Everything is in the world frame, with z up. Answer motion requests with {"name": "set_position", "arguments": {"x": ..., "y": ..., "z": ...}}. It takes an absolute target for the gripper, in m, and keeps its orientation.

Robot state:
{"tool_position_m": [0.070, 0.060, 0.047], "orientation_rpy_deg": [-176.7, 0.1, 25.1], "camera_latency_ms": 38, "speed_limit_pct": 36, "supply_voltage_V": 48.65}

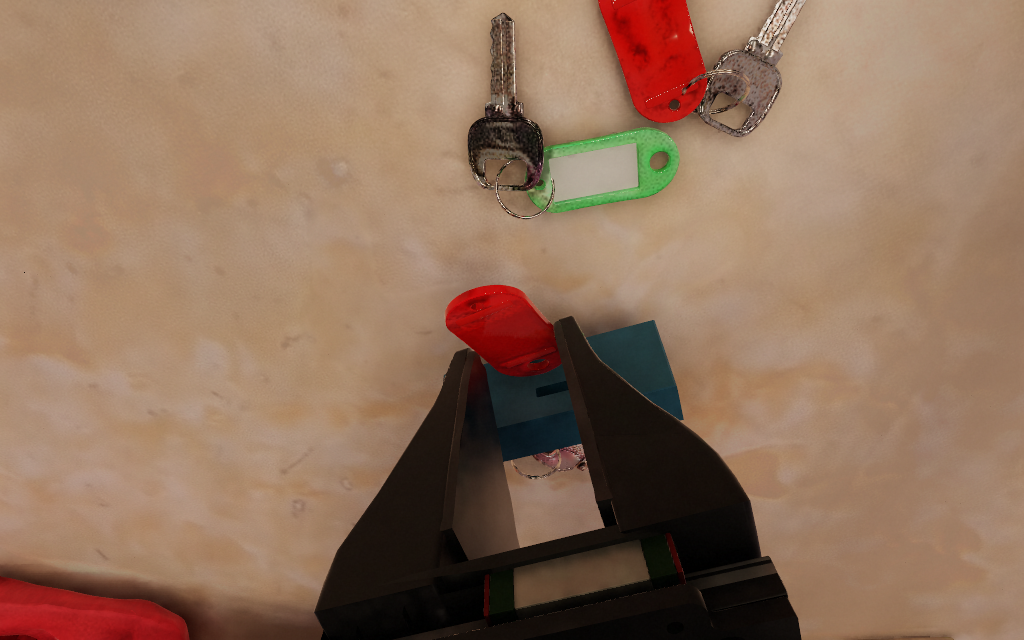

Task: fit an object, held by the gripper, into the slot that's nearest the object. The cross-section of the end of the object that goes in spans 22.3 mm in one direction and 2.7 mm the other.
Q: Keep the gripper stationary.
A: {"name": "set_position", "arguments": {"x": 0.070, "y": 0.060, "z": 0.047}}
